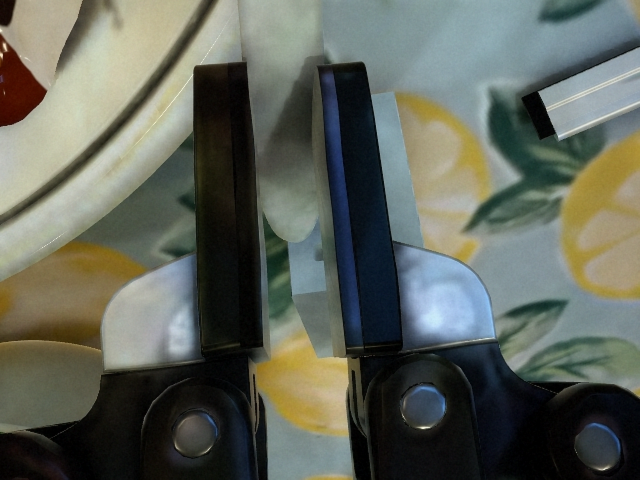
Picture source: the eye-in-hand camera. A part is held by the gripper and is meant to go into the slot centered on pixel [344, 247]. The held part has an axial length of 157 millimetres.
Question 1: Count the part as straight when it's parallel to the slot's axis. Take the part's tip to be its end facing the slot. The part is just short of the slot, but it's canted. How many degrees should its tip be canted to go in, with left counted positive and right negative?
-5.4°
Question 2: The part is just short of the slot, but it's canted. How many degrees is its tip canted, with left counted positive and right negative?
+5.4°
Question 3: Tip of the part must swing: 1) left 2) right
2
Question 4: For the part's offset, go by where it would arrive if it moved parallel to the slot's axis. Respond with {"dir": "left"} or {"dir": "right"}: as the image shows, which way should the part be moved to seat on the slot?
{"dir": "right"}
